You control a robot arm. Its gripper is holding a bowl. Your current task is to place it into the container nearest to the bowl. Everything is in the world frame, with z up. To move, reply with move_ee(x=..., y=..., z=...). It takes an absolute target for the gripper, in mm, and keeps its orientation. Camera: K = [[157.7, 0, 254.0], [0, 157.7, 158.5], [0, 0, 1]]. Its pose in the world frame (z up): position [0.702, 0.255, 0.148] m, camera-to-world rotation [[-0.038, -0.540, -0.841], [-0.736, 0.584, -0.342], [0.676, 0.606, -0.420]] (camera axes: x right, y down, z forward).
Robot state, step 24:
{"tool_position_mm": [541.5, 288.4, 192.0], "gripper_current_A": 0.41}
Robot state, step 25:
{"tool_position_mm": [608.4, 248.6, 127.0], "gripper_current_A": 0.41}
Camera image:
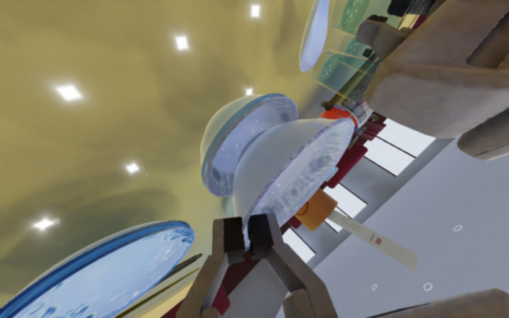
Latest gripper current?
0.41 A
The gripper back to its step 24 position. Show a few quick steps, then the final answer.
Now at [608.4, 248.6, 127.0]
Move by [-66.9, 39.8, 65.0]
x: 608.4 - 66.9 = 541.5
y: 248.6 + 39.8 = 288.4
z: 127.0 + 65.0 = 192.0
Answer: move_ee(x=541.5, y=288.4, z=192.0)
